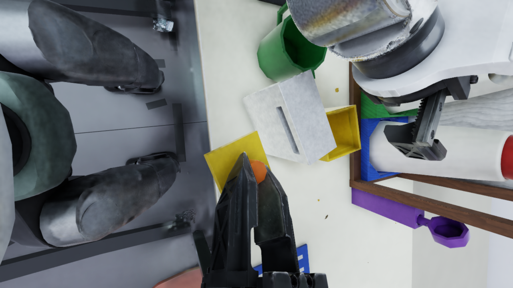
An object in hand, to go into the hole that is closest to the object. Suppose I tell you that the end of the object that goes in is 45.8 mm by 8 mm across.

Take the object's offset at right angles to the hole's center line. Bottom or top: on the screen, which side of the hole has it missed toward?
bottom

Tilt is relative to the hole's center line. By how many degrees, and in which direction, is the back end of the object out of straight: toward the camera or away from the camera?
11°, toward the camera

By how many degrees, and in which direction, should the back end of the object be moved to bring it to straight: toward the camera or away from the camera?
11°, away from the camera
